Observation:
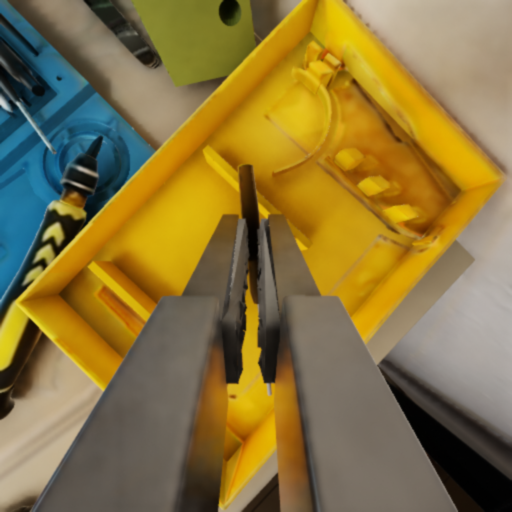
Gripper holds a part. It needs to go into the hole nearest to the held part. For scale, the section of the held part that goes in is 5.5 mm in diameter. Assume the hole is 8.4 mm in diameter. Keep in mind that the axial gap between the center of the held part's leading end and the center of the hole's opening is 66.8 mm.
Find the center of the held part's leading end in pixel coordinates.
(245, 165)
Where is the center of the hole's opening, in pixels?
(230, 12)
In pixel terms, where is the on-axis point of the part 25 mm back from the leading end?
(254, 249)
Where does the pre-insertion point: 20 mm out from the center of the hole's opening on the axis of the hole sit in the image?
(234, 53)
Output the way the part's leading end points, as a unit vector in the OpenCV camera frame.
[-0.10, -0.98, -0.19]
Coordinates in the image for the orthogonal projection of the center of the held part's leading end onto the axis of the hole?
(246, 170)
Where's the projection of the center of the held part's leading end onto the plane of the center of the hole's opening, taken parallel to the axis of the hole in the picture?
(228, 2)
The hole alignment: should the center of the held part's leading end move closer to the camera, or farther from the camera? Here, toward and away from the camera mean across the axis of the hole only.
Farther
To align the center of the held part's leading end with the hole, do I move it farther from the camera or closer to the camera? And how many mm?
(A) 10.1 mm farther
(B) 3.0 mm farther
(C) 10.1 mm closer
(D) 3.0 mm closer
B
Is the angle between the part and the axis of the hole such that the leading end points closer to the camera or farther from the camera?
Closer
